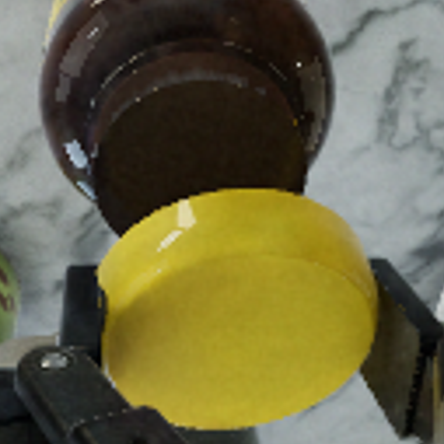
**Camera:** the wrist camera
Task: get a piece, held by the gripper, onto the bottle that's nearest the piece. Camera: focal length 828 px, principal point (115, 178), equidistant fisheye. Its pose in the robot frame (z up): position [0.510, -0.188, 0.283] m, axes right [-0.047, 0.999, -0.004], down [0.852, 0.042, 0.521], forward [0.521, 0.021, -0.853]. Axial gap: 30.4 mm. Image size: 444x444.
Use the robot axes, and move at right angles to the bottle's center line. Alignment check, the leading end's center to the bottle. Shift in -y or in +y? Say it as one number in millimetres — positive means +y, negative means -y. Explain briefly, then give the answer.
Move right ≈ -2.3 mm, along [-0.25, 0.97, 0.00]
Move away from the camera ≈ -9.5 mm, along [0.97, 0.25, 0.00]
y: -2.3 × 0.97 + -9.5 × 0.25 = -4.6 mm
So: -4.6
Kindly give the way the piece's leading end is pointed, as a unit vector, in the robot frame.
[-0.12, -0.04, -0.99]
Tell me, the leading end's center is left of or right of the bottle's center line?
right
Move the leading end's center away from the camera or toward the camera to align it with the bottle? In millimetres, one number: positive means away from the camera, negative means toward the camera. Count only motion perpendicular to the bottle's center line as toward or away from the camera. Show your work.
Leading end at (231, 296), bottle at (201, 179)
Gap along the axis ≈ 30.4 mm
Pushed straight on, it lands at (216, 212)
Its miss has a component of 34.8 px away from the camera
Scale that way ≈ 3.68 px/mm
Offset = 34.8 / 3.68 = 9.5 mm
So: -9.5
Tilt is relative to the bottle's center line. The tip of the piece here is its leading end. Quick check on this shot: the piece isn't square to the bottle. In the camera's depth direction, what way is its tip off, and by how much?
Toward the camera, 7°
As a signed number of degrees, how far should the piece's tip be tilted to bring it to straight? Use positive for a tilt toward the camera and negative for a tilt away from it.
-7°
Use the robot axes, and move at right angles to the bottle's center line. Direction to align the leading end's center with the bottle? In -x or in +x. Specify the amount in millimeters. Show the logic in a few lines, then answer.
Move right ≈ -2.3 mm, along [-0.25, 0.97, 0.00]
Move away from the camera ≈ -9.5 mm, along [0.97, 0.25, 0.00]
x: -2.3 × -0.25 + -9.5 × 0.97 = -8.6 mm
So: -x, 8.6 mm
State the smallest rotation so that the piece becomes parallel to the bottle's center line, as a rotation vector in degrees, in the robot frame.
[3, -7, 0]
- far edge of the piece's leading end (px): (243, 378)
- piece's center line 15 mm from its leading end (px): (241, 353)
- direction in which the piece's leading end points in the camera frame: [-0.03, -0.62, 0.78]
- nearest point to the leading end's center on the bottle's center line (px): (213, 261)
